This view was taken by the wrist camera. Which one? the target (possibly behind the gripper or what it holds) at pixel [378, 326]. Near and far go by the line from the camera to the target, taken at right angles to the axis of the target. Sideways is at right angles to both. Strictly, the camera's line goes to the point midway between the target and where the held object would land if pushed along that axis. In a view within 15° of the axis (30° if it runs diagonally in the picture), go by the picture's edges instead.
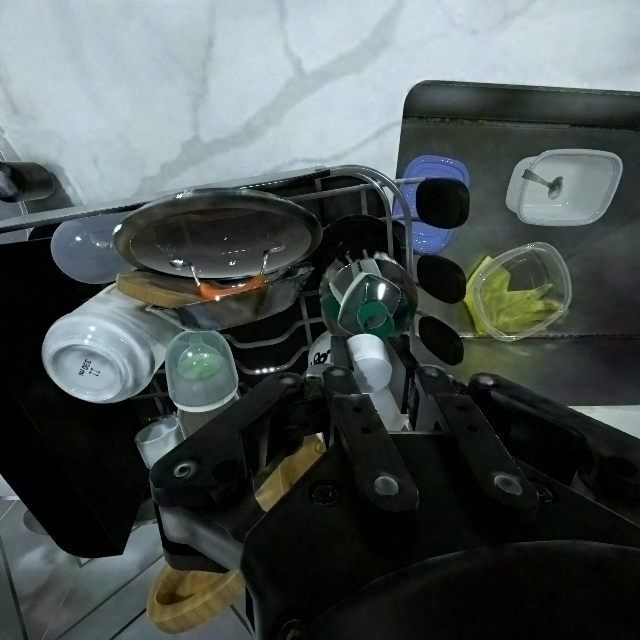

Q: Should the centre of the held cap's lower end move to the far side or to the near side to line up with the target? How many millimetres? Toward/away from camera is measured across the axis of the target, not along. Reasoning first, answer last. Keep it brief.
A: Leading end at (362, 352), target at (378, 326)
Gap along the axis ≈ 35.5 mm
Pushed straight on, it lands at (352, 322)
Its miss has a component of 13.9 px to the near side
Scale that way ≈ 1.44 px/mm
Offset = 13.9 / 1.44 = 9.7 mm
Final answer: far side, 9.7 mm

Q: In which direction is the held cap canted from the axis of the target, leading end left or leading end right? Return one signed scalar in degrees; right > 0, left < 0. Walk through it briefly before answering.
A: Leading end at (362, 352)
10 mm back along its center line: (365, 364)
If it were straight, that would be at (366, 362)
The difference has a component of 1.0 px left
At about 2.06 px/mm, that's 1.0 / 2.06 = 0.5 mm
Its back end leans asin(0.5 / 10) = 3° that way, so its leading end points right
Final answer: 3

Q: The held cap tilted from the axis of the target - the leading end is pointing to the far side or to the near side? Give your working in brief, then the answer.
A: If it were straight, the held cap would be seen about 33° from end-on
It's seen about 39° from end-on
Its back end leans 39 - 33 = 6° to the far side, so its leading end points to the near side
Final answer: near side

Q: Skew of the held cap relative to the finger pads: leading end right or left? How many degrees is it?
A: left, 1°
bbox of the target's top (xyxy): [361, 312, 394, 341]
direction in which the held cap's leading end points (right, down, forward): [-0.05, -0.54, 0.84]
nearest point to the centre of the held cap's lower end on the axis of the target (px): (392, 357)
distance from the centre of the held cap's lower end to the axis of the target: 16.4 mm
